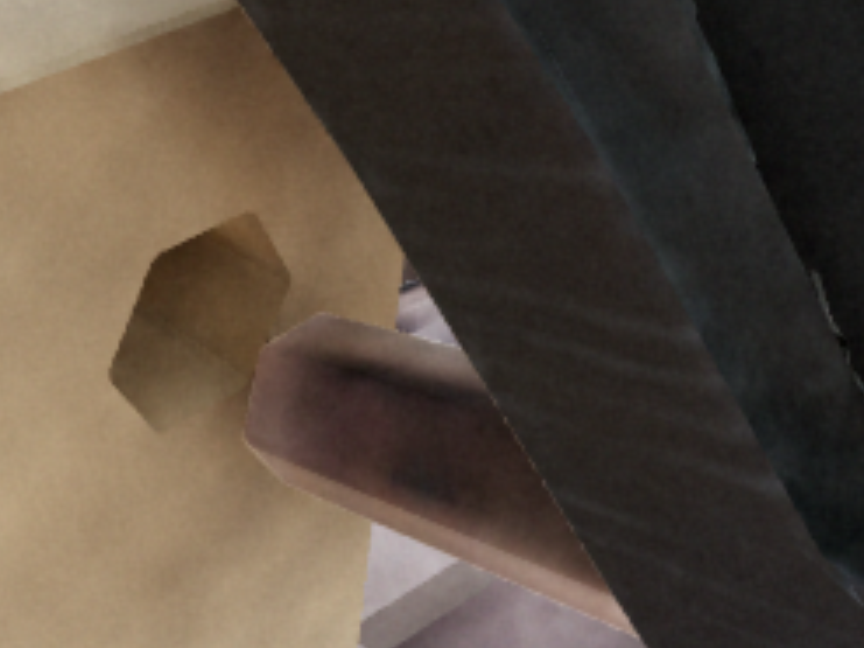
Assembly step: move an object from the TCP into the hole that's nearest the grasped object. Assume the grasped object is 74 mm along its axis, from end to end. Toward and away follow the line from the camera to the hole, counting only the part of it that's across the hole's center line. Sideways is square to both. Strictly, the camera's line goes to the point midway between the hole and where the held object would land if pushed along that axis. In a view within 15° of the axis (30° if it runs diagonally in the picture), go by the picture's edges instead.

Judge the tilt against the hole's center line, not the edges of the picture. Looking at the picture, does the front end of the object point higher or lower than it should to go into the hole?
lower
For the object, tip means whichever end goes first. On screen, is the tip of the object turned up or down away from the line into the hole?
down
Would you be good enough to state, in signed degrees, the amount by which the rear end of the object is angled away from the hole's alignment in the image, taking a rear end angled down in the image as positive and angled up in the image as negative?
-12°
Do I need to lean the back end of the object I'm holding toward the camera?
No.
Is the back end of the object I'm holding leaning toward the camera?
Yes.
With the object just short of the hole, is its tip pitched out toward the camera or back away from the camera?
Back away from the camera
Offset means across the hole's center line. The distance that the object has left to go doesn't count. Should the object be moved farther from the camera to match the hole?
No
